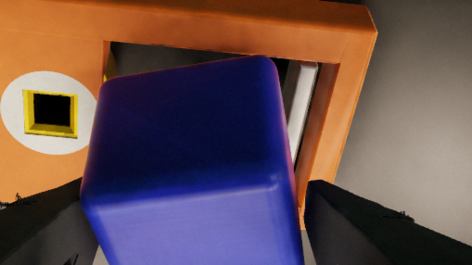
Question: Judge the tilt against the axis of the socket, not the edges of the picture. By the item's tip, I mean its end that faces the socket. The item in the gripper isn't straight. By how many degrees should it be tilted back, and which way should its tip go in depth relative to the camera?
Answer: 6°, tip away from the camera

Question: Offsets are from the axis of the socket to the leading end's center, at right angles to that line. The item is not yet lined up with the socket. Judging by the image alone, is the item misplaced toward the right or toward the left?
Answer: Toward the left

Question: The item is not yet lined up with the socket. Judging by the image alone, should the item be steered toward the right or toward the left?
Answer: Toward the right

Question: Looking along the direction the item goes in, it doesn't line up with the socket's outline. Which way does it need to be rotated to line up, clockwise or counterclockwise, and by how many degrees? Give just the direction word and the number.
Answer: clockwise 18

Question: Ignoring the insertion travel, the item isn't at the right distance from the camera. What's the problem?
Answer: It's too close to the camera.

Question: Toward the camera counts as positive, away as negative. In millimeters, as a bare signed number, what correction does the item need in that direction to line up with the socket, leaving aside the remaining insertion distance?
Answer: -4.2

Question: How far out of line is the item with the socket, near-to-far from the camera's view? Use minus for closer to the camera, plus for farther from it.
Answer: -4.2 mm
